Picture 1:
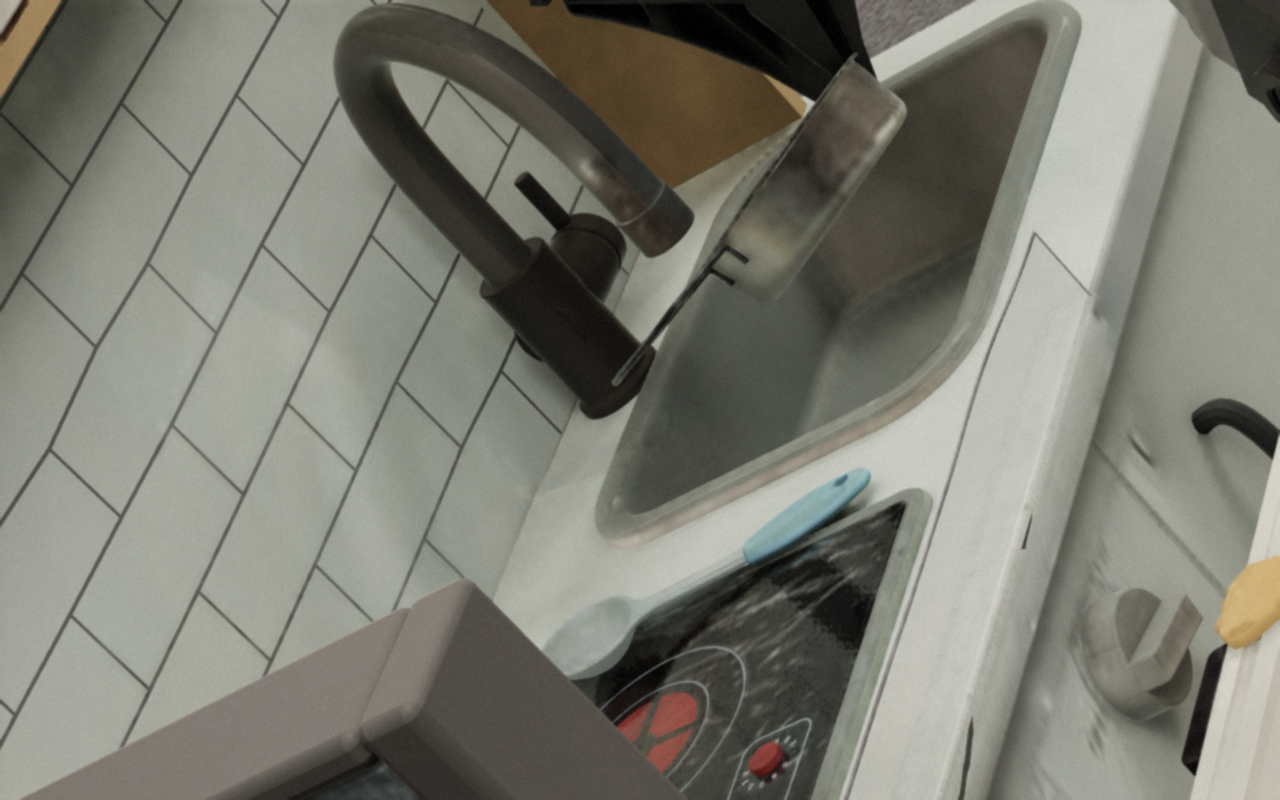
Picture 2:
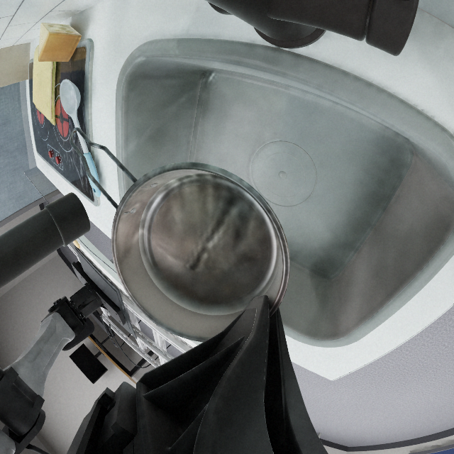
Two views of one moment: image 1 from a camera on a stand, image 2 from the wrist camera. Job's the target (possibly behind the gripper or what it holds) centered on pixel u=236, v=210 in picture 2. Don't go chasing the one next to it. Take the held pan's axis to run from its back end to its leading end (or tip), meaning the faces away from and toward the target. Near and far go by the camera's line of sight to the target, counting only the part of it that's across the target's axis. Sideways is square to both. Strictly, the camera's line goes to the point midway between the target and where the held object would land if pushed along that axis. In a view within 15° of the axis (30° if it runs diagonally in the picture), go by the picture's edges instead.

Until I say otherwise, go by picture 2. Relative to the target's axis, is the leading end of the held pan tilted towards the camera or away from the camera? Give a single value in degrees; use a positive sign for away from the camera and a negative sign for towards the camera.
25.3
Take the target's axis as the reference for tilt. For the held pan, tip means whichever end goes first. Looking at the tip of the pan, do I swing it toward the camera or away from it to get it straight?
Toward
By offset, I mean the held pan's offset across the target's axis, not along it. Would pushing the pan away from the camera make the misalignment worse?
Yes
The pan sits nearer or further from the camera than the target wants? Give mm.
Further, 21.7 mm.
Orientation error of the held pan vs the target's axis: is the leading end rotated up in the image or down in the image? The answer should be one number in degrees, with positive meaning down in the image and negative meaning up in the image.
0.5
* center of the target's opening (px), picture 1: (833, 258)
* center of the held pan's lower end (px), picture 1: (841, 209)
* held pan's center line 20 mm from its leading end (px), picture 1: (796, 177)
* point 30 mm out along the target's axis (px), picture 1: (781, 201)
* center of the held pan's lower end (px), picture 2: (205, 247)
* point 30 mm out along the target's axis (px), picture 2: (207, 236)
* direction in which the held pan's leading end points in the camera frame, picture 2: [0.24, -0.22, 0.95]
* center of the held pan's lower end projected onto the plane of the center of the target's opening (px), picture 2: (221, 232)
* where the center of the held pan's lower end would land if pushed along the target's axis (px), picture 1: (873, 245)
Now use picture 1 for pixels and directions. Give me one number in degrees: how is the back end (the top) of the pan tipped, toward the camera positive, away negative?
-22.1°
